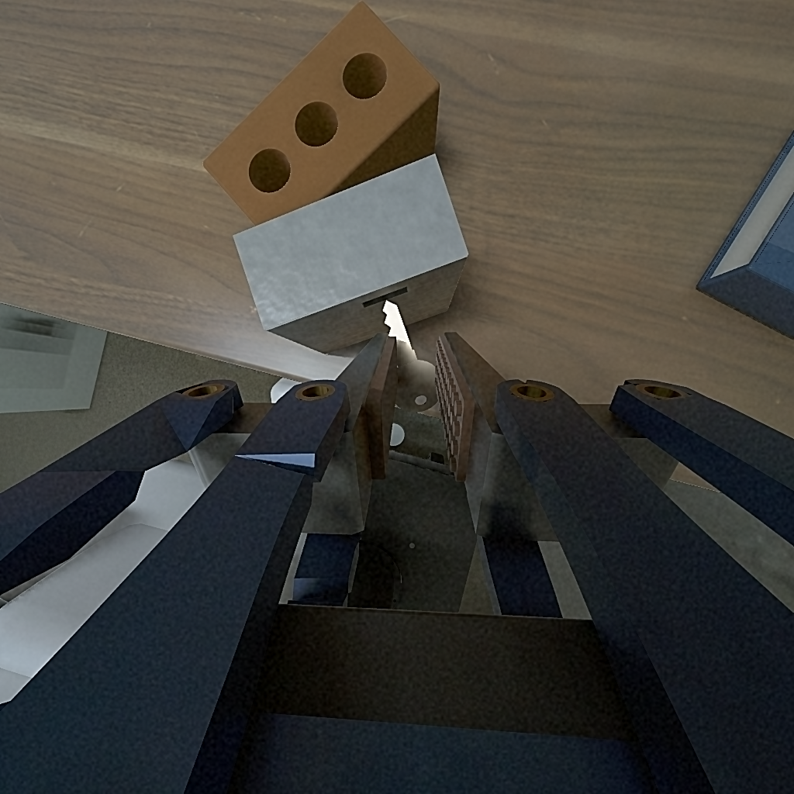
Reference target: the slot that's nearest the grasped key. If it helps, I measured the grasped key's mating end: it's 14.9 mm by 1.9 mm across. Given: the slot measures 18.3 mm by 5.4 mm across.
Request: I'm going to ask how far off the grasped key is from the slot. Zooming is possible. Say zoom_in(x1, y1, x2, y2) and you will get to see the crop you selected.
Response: zoom_in(310, 280, 480, 450)
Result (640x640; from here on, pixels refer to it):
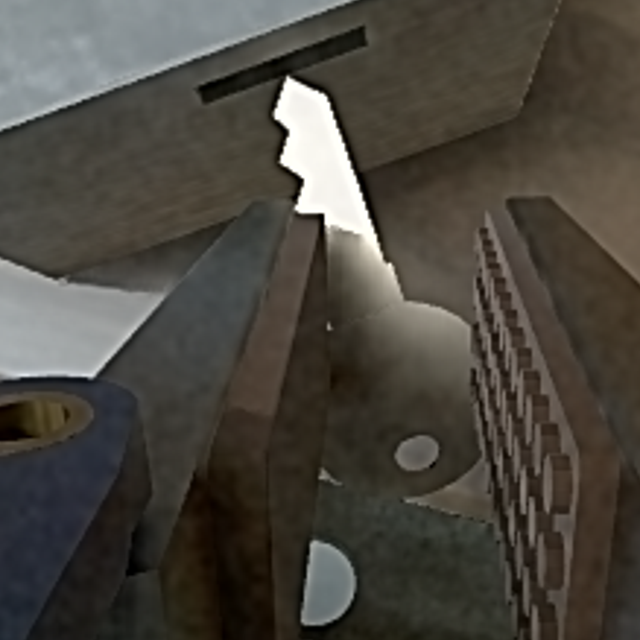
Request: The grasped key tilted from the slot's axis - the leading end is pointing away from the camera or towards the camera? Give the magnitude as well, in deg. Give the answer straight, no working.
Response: towards, 8°
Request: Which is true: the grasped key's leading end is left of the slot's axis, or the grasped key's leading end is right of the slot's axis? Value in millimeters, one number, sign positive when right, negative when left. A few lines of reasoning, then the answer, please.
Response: Leading end at (290, 79), slot at (282, 66)
Gap along the axis ≈ 1.6 mm
Pushed straight in, it lands at (285, 65)
Its miss has a component of 3.4 px right
Scale that way ≈ 9.79 px/mm
Offset = 3.4 / 9.79 = 0.3 mm
Answer: 0.3
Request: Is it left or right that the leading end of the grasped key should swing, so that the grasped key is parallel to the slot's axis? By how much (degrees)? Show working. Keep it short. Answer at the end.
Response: Leading end at (290, 79)
30 mm back along its center line: (383, 356)
If it were straight, that would be at (382, 356)
The difference has a component of 0.7 px right
At about 9.61 px/mm, that's 0.7 / 9.61 = 0.1 mm
Its rear end leans asin(0.1 / 30) = 0° that way
Answer: 0°
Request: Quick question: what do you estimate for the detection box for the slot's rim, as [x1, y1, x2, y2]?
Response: [192, 24, 367, 105]
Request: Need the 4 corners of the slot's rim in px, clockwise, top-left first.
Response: (192, 88), (365, 24), (367, 45), (203, 105)
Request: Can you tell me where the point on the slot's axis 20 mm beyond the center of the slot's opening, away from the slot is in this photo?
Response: (343, 251)
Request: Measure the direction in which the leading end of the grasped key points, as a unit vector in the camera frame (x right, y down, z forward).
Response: [-0.32, -0.94, -0.13]
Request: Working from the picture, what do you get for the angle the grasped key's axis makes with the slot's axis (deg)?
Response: 8°
